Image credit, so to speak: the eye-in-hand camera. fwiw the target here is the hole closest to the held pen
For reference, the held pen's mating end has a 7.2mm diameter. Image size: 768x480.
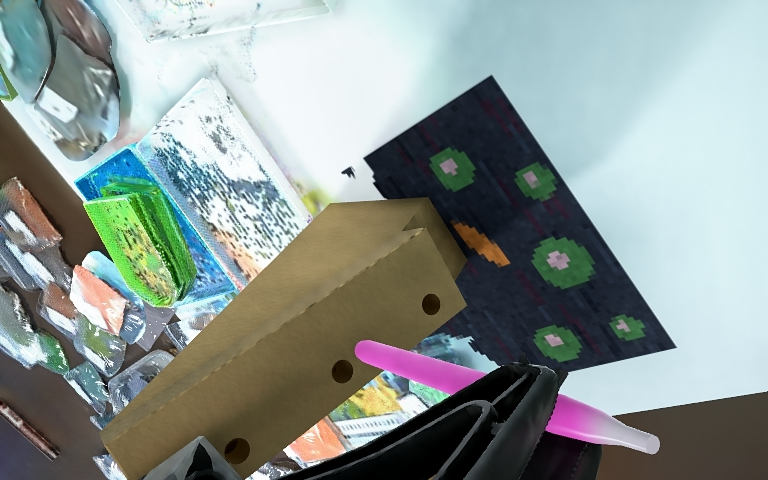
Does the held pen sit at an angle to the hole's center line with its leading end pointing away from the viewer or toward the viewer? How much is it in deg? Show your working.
If it were straight, the held pen would be seen about 27° from end-on
It's seen about 22° from end-on
Its rear end leans 27 - 22 = 5° toward the viewer, so its leading end points away from the viewer
=> 5° away

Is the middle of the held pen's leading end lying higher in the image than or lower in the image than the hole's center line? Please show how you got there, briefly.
Leading end at (363, 350), hole at (342, 371)
Gap along the axis ≈ 31.1 mm
Pushed straight in, it lands at (326, 343)
Its miss has a component of 23.8 px toward the top of the picture
Scale that way ≈ 2.76 px/mm
Offset = 23.8 / 2.76 = 8.6 mm
=> higher

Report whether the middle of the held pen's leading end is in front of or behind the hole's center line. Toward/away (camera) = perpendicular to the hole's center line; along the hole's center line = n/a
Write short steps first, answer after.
Leading end at (363, 350), hole at (342, 371)
Gap along the axis ≈ 31.1 mm
Pushed straight in, it lands at (326, 343)
Its miss has a component of 22.1 px toward the viewer
Scale that way ≈ 2.47 px/mm
Offset = 22.1 / 2.47 = 8.9 mm
=> in front

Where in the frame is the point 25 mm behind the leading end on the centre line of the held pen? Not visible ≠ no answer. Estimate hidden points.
(394, 360)

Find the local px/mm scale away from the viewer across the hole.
2.4

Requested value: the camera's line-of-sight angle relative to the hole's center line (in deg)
25

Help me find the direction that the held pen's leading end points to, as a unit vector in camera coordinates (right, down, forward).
[-0.39, 0.04, 0.92]

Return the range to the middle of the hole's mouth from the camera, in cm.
24.3 cm

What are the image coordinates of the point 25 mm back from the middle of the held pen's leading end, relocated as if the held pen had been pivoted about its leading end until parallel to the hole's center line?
(401, 356)

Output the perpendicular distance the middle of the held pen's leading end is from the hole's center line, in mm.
12.4
